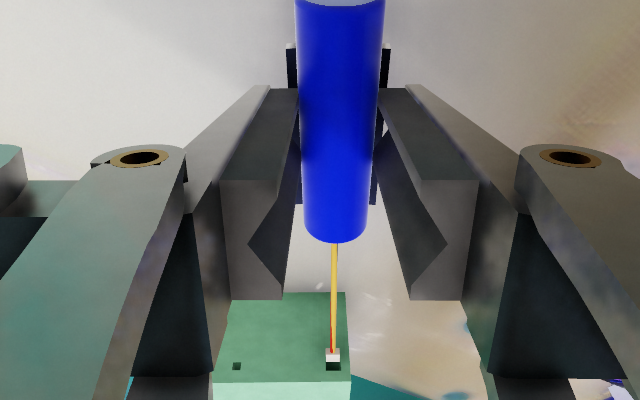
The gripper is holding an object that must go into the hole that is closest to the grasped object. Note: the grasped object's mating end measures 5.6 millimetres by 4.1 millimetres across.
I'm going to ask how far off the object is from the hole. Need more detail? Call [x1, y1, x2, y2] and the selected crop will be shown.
[280, 300, 380, 400]
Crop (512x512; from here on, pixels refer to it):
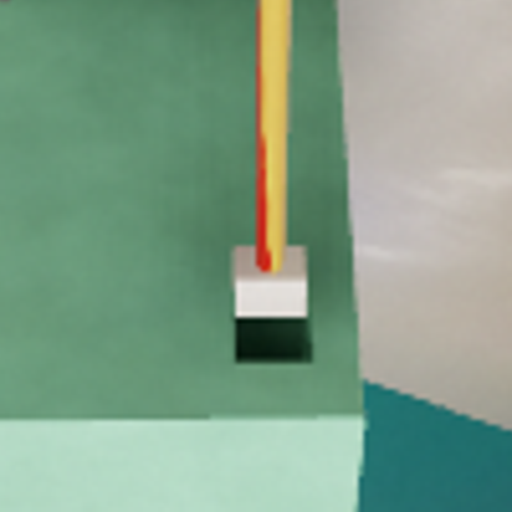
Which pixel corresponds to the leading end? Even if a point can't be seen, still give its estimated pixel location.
x=269, y=298
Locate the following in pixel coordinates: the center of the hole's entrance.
x=273, y=333
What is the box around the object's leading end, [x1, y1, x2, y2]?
[234, 278, 304, 319]
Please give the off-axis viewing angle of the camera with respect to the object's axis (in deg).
29
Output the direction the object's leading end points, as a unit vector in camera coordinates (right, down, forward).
[0.01, 0.75, 0.66]
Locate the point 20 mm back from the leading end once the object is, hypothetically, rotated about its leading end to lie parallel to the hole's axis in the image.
x=275, y=165
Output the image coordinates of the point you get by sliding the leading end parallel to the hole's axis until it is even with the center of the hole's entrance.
x=268, y=308
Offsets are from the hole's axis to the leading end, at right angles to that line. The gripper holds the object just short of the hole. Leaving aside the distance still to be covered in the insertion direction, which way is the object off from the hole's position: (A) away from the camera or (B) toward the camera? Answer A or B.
A
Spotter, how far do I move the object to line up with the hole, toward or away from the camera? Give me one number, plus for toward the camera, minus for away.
+2.2 mm
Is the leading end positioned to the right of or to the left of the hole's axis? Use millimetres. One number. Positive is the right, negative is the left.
-0.4
